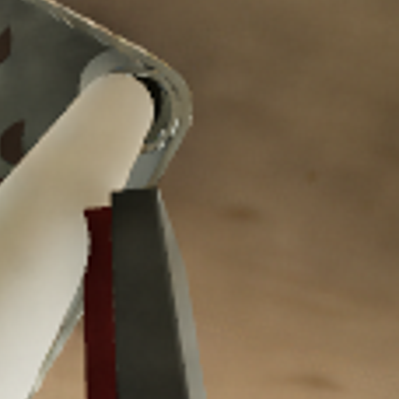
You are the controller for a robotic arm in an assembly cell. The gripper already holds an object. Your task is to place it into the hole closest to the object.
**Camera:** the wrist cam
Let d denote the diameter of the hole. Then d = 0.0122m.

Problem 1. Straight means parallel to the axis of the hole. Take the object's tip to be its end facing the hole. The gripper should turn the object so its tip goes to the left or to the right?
So the tip goes to the left.
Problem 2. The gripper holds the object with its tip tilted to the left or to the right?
The tip is tilted to the right.
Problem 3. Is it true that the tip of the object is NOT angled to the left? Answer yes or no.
yes
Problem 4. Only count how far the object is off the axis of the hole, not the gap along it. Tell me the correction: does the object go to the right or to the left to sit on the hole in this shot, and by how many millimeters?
To the right, 3.8 millimeters
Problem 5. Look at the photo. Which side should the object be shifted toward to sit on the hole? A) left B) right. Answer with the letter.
B
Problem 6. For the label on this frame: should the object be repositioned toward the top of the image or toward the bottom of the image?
Bottom
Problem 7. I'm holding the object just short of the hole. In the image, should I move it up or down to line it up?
down
